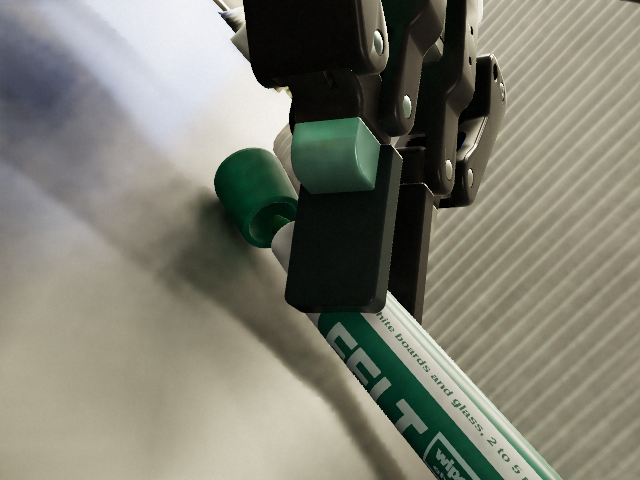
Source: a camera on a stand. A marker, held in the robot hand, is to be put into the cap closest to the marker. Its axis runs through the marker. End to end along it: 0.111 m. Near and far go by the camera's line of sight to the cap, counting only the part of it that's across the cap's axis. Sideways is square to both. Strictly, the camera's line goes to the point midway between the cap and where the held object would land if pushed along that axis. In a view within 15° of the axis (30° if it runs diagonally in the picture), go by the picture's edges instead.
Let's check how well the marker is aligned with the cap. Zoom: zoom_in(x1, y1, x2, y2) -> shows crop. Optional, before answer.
zoom_in(200, 150, 310, 260)
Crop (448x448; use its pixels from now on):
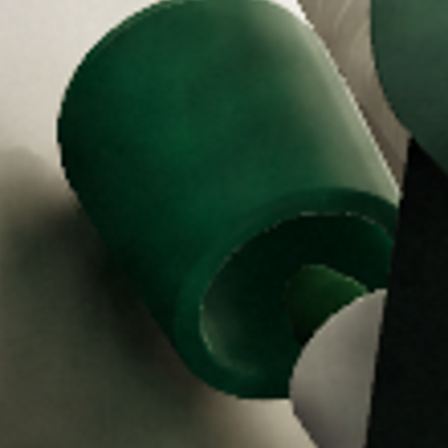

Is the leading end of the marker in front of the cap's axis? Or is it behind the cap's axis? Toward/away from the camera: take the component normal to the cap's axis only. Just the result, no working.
in front

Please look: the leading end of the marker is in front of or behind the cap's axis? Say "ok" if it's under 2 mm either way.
in front

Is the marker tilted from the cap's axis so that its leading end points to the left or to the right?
left

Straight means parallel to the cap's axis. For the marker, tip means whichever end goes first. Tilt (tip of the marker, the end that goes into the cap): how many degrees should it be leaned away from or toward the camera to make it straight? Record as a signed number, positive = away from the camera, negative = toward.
12.5°

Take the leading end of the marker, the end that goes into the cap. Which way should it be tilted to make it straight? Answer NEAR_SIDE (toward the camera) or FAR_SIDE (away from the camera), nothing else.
FAR_SIDE
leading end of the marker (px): [303, 283]
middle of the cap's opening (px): [303, 299]
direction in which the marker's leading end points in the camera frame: [-0.55, -0.62, 0.55]
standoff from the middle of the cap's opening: 3.5 mm
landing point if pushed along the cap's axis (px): [283, 252]
